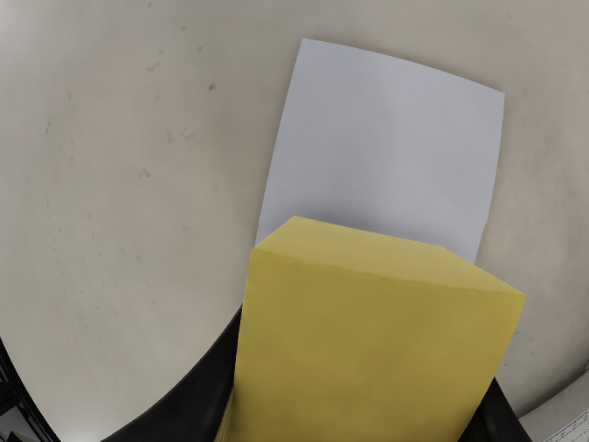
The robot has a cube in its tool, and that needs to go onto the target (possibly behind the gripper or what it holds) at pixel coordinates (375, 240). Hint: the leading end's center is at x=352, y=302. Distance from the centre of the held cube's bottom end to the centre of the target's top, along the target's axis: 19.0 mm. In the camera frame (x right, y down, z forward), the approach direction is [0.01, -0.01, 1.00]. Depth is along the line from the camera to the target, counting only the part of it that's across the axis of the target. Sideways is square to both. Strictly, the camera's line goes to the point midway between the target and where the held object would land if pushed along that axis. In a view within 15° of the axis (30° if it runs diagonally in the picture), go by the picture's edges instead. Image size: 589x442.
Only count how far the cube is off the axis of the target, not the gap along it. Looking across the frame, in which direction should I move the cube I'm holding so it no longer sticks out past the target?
To the right.
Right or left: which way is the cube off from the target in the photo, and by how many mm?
Left, 18.1 mm
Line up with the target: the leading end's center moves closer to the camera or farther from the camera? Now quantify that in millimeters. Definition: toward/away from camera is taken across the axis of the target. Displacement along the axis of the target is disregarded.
Closer, 16.7 mm
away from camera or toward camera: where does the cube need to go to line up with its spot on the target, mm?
toward camera, 16.7 mm
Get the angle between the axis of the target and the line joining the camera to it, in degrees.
13 degrees
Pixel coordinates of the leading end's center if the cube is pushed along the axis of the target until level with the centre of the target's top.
x=350, y=287
